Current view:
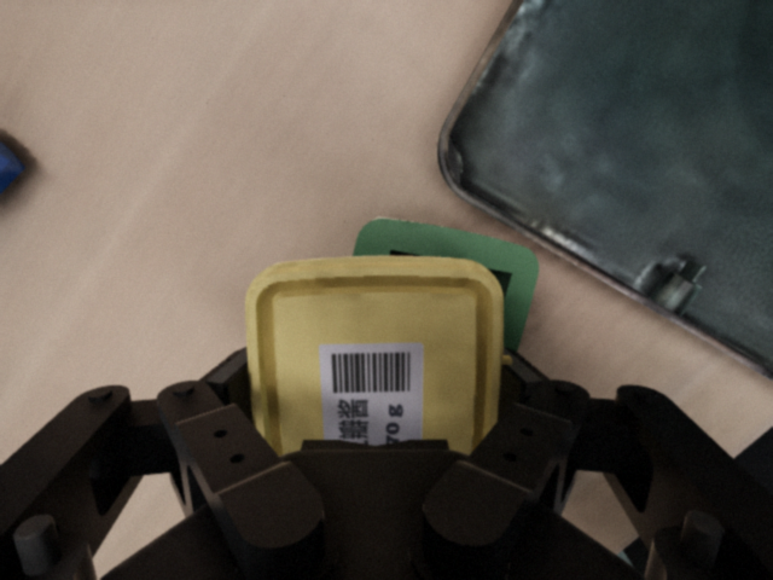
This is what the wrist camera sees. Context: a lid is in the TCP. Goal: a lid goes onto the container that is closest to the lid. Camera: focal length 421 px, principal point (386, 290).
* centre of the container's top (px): (429, 338)
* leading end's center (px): (381, 399)
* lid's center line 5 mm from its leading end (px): (382, 407)
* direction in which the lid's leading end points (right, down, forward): [-0.03, -0.27, 0.96]
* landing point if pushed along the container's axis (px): (380, 353)
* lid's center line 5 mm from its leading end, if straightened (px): (382, 408)
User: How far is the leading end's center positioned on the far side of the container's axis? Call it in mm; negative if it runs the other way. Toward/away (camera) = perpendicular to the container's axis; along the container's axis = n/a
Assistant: 3
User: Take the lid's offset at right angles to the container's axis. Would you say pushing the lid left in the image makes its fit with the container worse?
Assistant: Yes
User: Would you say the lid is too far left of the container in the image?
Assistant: Yes
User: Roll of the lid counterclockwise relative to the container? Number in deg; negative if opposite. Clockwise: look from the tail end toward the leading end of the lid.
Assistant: 11
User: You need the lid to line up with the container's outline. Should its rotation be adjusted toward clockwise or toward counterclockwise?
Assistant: It should be adjusted toward clockwise.
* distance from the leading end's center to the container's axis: 19 mm
